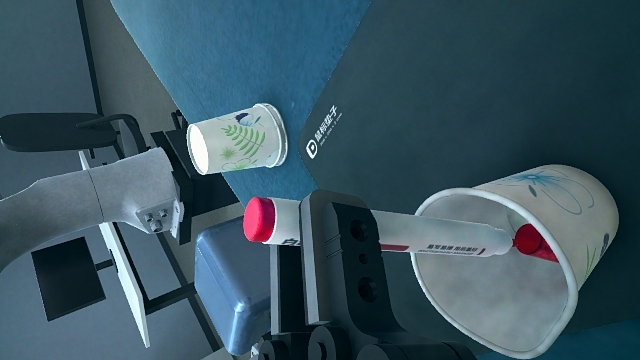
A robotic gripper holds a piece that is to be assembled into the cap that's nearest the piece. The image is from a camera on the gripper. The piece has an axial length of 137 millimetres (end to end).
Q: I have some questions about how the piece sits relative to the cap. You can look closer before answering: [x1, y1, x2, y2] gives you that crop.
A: [460, 210, 560, 310]
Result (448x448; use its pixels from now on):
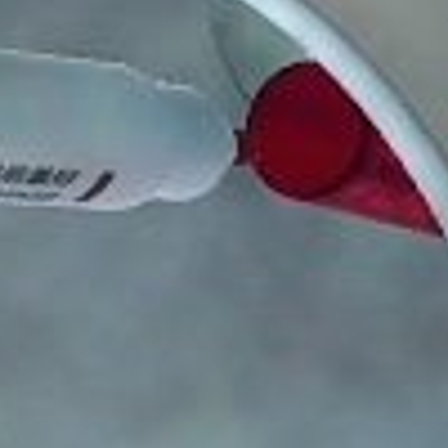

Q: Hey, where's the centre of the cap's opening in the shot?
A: (304, 129)

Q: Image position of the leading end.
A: (246, 148)

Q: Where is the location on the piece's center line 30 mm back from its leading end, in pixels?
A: (74, 132)

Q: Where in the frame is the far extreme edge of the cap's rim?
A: (253, 116)

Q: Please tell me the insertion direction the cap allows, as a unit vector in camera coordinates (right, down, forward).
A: [0.91, 0.25, 0.34]

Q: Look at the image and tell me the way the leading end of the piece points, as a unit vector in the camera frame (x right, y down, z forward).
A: [0.84, 0.14, 0.52]

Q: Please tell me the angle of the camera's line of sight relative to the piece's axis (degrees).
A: 30°

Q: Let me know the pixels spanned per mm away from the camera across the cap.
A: 8.0

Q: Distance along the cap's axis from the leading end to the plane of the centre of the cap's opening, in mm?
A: 7 mm

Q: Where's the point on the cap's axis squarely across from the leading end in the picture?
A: (255, 116)

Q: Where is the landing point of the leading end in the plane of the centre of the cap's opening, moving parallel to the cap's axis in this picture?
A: (295, 161)

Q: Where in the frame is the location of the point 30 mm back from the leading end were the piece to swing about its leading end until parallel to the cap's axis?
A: (31, 92)

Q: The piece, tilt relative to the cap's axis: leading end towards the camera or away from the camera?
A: away

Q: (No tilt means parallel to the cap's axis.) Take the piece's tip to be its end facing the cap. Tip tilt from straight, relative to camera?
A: 12° away from the camera.

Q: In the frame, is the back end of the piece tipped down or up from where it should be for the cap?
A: down

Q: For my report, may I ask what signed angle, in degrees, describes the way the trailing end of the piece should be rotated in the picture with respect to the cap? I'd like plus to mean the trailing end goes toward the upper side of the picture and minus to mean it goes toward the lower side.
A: +5°

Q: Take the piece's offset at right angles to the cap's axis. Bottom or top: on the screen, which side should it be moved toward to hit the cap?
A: top
